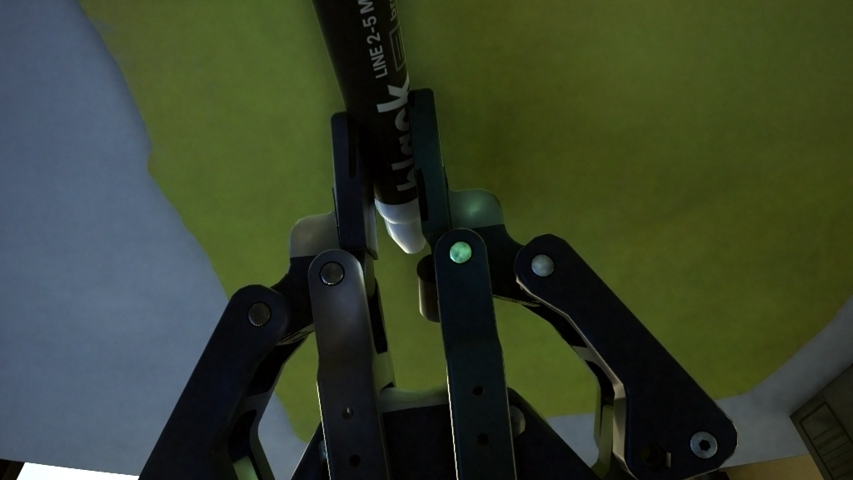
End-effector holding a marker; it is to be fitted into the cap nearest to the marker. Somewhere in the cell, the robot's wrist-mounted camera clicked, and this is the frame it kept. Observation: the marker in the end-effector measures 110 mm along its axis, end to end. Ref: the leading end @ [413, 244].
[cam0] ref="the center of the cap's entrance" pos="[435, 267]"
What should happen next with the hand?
Tilt the marker's rear end 2° right and 3° away from the camera, pivoting on its leading end. Move the marker 6.9 mm right and 3.2 mm away from the camera. Then slide it straight in.
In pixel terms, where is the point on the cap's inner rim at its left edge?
[417, 270]
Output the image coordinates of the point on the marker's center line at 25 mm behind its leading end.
[400, 193]
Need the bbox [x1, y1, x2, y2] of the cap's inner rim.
[417, 253, 455, 282]
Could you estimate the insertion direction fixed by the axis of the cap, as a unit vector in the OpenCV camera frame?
[0.10, 0.69, 0.72]
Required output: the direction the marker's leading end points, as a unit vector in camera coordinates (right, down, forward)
[0.13, 0.65, 0.75]
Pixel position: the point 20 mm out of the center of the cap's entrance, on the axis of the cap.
[430, 231]
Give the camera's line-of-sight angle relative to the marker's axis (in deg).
41
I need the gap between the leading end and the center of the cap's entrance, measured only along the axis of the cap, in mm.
17.8
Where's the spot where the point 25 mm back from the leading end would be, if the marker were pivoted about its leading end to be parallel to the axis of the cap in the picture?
[403, 190]
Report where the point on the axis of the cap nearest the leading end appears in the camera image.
[431, 235]
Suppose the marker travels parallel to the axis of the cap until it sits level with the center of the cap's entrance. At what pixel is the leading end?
[419, 277]
